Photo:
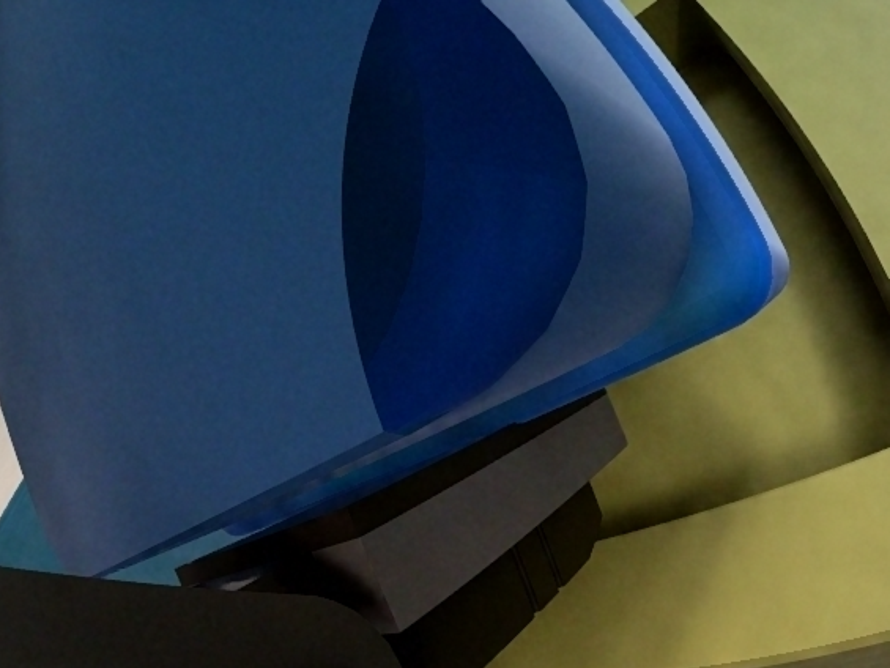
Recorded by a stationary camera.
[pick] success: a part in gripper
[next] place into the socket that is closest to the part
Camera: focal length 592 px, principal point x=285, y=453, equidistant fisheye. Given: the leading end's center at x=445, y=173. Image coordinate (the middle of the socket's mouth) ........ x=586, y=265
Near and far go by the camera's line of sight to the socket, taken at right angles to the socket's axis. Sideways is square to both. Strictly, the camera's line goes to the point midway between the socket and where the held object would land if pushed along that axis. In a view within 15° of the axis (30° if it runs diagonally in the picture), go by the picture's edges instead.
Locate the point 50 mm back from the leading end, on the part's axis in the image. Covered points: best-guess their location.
x=52, y=159
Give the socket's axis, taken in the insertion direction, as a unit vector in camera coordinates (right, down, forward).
[0.85, 0.16, 0.50]
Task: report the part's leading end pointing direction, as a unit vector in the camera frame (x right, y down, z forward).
[0.76, -0.27, 0.59]
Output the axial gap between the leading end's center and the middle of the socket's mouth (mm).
14.9 mm
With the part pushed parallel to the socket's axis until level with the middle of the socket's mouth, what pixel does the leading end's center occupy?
x=517, y=218
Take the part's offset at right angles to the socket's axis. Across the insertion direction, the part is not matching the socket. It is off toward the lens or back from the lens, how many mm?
Back from the lens, 15.5 mm.
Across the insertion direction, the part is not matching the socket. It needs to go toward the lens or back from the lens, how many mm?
Toward the lens, 15.5 mm.
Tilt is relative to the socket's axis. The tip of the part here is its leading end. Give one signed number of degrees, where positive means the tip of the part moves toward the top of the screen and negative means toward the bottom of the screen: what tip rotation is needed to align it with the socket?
-13
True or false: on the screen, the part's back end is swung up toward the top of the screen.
False
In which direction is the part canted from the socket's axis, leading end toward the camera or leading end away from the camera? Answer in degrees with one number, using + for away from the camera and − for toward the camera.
+22
